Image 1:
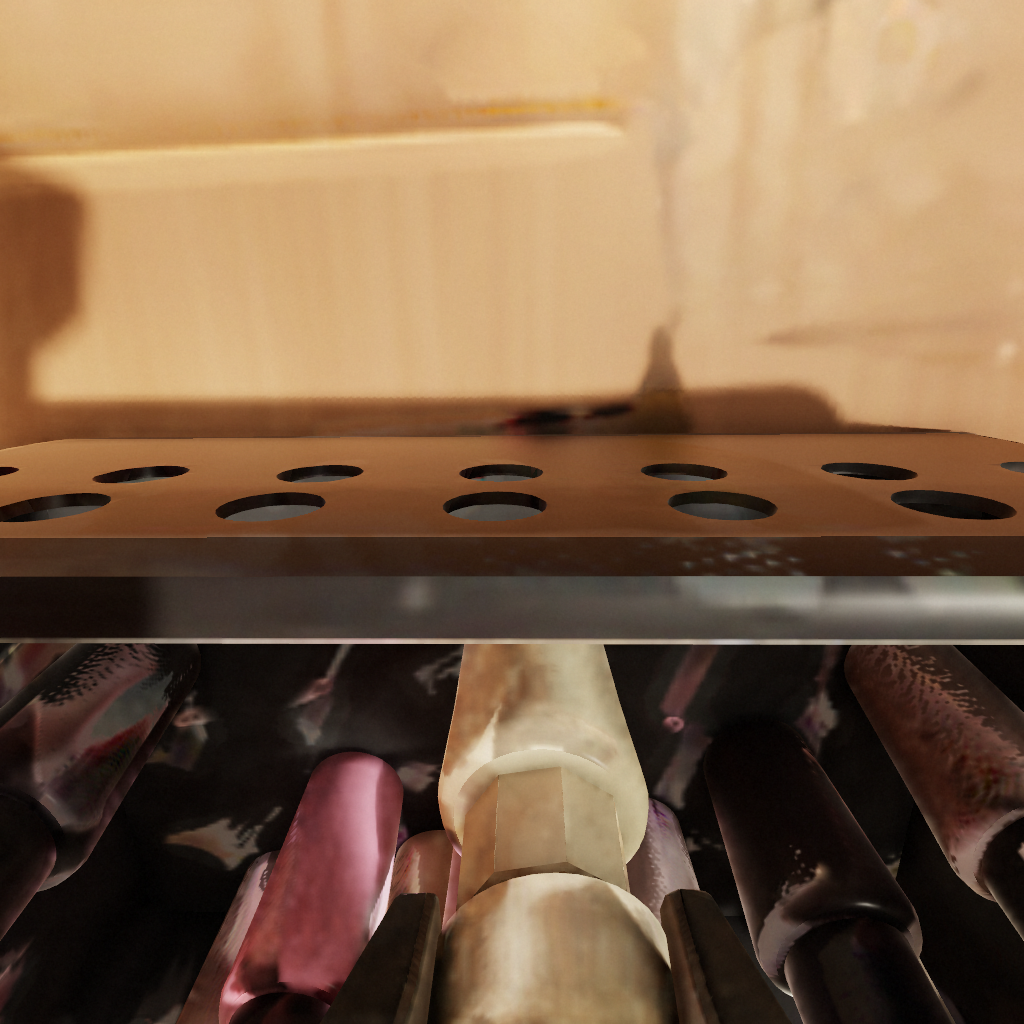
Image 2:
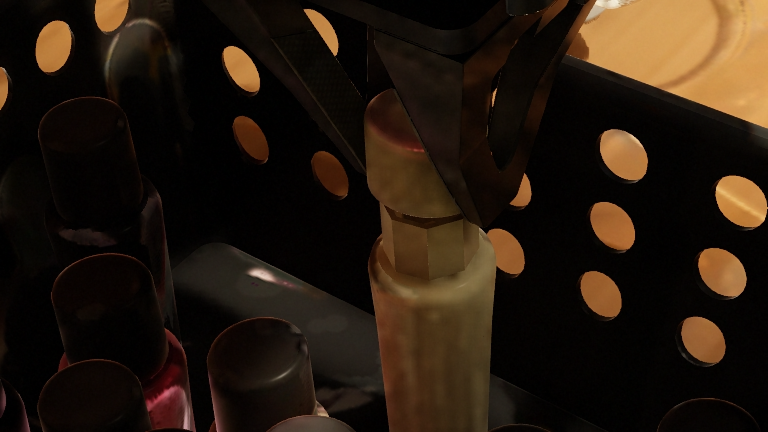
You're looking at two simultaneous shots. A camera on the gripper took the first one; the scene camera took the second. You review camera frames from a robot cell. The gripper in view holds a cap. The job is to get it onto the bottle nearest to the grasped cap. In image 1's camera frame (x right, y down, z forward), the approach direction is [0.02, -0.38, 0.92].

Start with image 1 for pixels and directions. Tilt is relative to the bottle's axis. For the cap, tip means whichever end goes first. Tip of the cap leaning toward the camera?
No
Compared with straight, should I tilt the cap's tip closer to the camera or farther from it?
Closer to the camera.
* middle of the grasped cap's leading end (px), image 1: (550, 958)
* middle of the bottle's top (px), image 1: (547, 930)
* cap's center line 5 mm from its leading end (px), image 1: (551, 997)
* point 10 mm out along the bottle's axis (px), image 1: (549, 1009)
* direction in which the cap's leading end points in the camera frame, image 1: [0.02, -0.32, 0.95]
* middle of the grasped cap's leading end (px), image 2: (428, 184)
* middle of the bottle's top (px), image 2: (428, 196)
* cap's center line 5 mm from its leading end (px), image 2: (428, 166)
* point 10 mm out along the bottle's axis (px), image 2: (426, 162)
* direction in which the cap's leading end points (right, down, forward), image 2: [0.02, 0.78, 0.62]
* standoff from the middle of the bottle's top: 3.8 mm
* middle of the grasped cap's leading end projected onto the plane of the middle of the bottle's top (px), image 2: (429, 196)
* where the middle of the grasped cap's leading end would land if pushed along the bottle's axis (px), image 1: (549, 930)
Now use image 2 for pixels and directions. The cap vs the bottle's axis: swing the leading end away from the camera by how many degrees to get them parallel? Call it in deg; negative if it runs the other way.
+3
